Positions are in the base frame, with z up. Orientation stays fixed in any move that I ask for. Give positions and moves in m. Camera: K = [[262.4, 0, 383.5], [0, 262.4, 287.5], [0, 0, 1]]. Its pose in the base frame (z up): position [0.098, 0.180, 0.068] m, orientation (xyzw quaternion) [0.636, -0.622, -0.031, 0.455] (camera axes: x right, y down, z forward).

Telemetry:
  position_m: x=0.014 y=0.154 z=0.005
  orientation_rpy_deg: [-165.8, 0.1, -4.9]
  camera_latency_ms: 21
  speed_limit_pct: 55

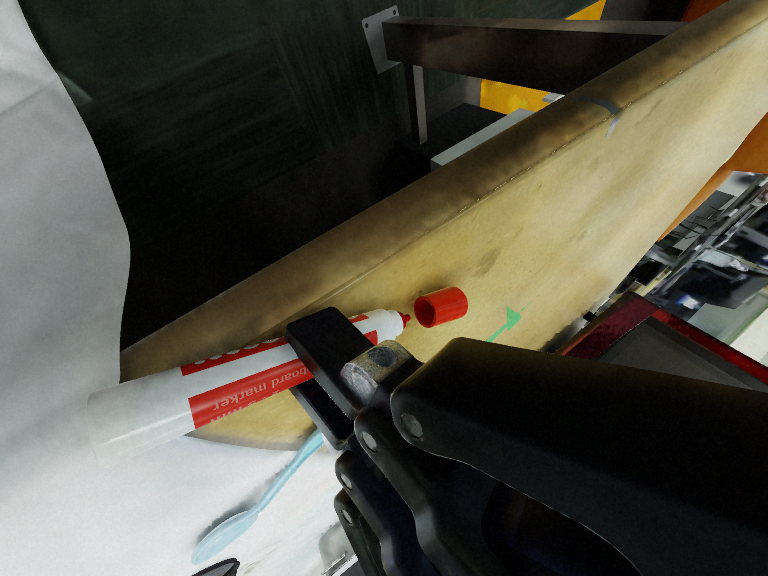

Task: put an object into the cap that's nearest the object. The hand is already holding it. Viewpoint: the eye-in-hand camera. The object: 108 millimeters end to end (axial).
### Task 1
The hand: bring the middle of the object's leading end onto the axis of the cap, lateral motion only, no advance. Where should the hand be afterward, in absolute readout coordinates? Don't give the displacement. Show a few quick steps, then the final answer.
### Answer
Now at x=0.014 y=0.154 z=0.005
Move by x=0.003 y=0.000 z=0.002
x: 0.014 + 0.003 = 0.017
y: 0.154 + 0.000 = 0.154
z: 0.005 + 0.002 = 0.007
Answer: x=0.017 y=0.154 z=0.007

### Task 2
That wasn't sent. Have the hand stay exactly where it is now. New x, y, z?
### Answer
x=0.014 y=0.154 z=0.005
